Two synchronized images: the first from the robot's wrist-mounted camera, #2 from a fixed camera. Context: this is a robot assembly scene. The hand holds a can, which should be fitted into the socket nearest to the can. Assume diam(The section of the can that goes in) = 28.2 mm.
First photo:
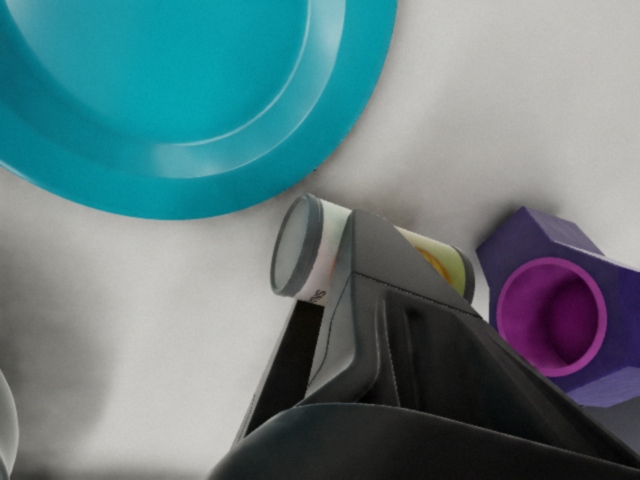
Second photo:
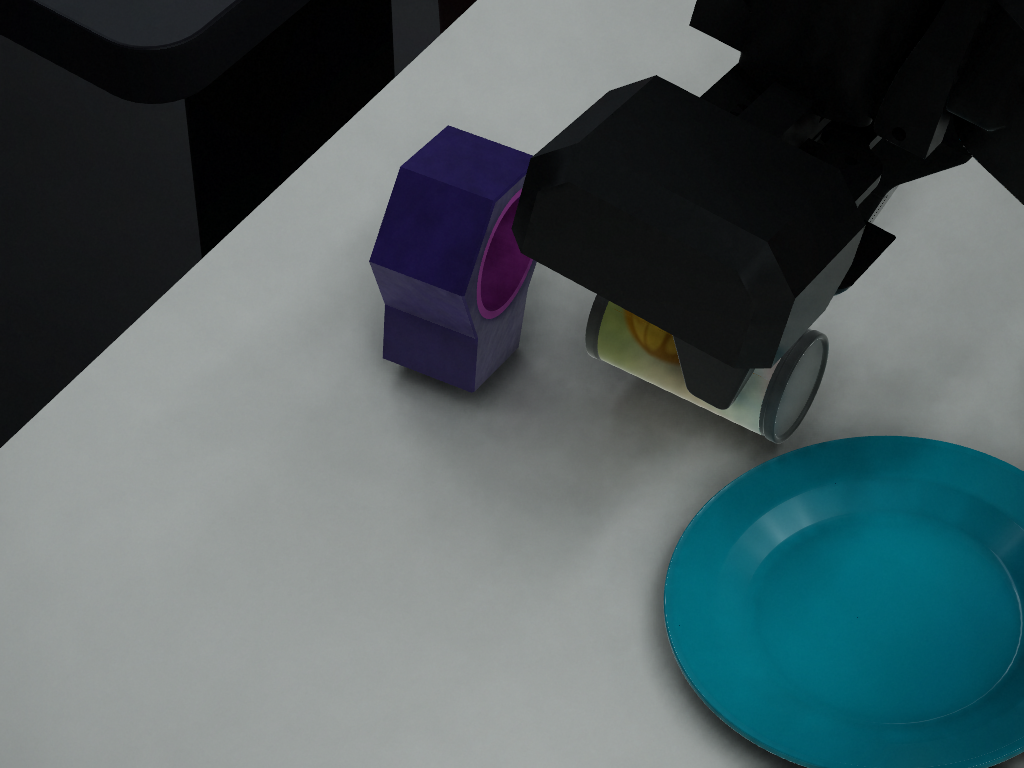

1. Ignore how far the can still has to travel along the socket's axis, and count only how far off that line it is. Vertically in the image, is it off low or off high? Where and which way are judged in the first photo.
High
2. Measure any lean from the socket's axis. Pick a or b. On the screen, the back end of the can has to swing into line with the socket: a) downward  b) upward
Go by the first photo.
a
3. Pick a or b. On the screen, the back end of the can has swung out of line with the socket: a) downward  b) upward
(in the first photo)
b
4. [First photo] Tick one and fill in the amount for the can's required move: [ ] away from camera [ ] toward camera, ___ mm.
Toward camera, 17 mm
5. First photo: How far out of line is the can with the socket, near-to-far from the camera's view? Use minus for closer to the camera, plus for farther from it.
+17 mm
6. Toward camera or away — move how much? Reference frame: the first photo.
17 mm toward the camera.
